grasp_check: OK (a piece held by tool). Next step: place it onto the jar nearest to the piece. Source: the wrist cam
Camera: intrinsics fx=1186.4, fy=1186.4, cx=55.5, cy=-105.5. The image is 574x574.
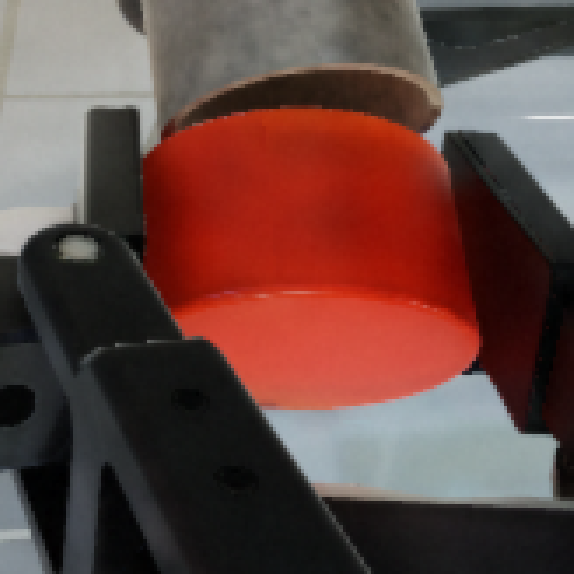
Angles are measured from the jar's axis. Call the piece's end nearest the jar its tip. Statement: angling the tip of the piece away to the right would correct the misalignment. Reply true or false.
false
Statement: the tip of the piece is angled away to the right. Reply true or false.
true
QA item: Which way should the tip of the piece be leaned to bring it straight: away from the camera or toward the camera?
The tip should be leaned 6° toward the camera.
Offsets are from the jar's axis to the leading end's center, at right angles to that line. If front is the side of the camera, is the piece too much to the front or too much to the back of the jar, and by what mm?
Too much to the back, 7 mm.
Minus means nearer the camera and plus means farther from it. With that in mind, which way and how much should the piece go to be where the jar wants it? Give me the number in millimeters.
-7 mm
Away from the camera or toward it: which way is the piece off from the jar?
away
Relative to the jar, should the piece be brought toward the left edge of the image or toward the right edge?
It should be brought toward the right edge.
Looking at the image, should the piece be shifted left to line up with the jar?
No
